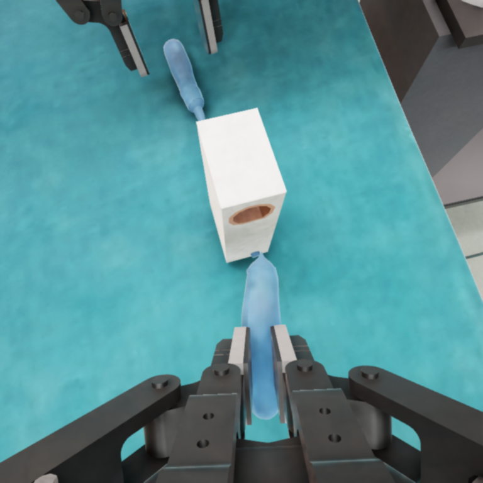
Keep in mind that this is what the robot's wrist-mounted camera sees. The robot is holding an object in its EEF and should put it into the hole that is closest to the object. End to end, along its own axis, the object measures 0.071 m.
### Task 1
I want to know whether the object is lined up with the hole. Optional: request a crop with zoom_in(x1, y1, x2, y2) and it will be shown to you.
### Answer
zoom_in(180, 160, 400, 380)
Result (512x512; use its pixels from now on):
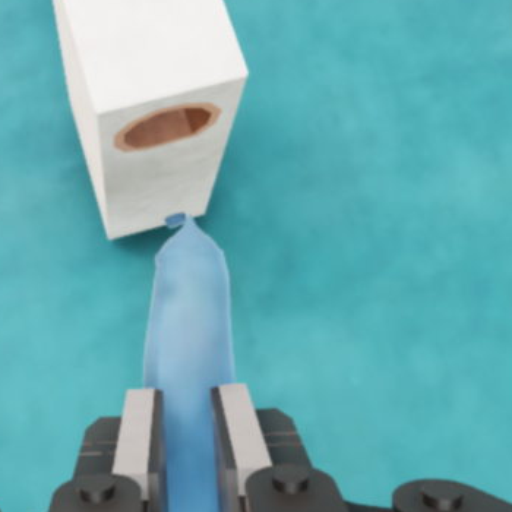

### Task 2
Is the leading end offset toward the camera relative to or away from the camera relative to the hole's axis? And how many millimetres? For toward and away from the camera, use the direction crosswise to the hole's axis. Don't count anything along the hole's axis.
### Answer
7 mm away

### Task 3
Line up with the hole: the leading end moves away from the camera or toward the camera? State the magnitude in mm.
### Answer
7 mm toward

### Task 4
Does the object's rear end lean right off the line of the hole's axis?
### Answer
No

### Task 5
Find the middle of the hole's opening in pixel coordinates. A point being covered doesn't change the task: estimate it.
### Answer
(167, 128)

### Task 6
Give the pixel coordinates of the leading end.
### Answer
(190, 212)

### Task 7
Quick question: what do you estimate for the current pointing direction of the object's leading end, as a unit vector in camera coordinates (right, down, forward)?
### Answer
[0.03, -0.96, 0.26]

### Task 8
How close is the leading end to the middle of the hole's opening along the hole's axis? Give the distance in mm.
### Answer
16 mm

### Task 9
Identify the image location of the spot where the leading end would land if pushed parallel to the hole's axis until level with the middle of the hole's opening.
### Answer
(167, 141)

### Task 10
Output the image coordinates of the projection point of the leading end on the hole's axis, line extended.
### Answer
(190, 202)
